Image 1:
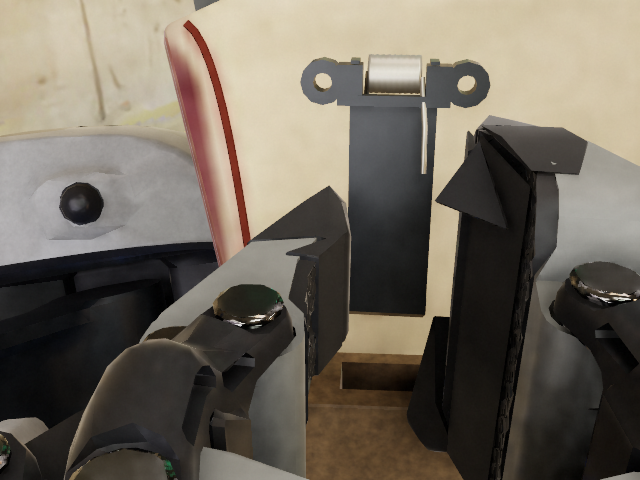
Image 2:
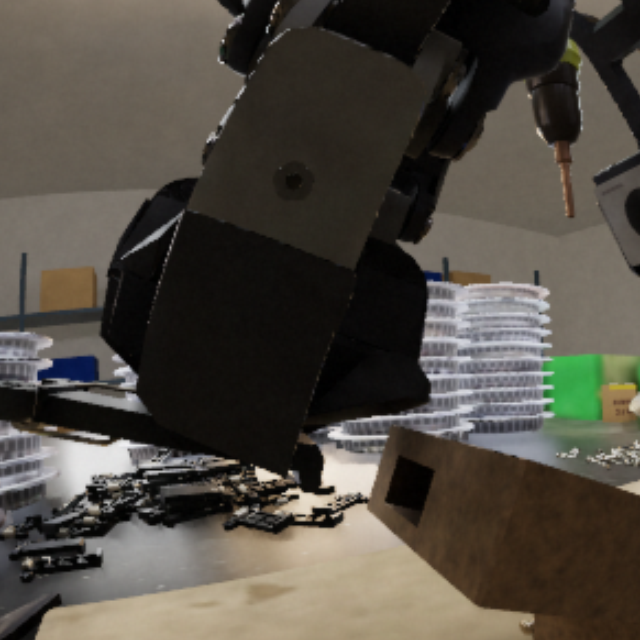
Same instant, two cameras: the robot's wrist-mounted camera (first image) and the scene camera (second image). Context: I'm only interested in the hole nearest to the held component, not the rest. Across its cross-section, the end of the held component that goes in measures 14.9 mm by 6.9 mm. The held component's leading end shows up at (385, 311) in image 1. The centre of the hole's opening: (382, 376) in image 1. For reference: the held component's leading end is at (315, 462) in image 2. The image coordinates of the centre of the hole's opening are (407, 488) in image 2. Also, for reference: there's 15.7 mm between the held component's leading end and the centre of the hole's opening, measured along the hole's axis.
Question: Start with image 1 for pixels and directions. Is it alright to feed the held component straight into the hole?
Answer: Not yet. Tilt the held component's rear end 5 degrees to the near side, pivoting on its leading end. Then guide it straight in.
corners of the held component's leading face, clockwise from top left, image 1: (348, 302), (423, 305), (424, 321), (346, 317)
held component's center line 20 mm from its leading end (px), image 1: (389, 214)
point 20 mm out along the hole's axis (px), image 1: (384, 291)
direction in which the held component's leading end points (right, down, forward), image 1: [0.00, 0.93, 0.37]
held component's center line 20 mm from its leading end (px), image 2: (188, 439)
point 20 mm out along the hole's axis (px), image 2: (289, 456)
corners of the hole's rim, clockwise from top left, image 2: (398, 454), (435, 470), (417, 528), (384, 502)
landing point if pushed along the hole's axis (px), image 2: (407, 486)
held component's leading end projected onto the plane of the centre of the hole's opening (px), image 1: (383, 377)

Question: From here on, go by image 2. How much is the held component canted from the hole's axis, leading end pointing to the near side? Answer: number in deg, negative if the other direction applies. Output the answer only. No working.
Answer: 1
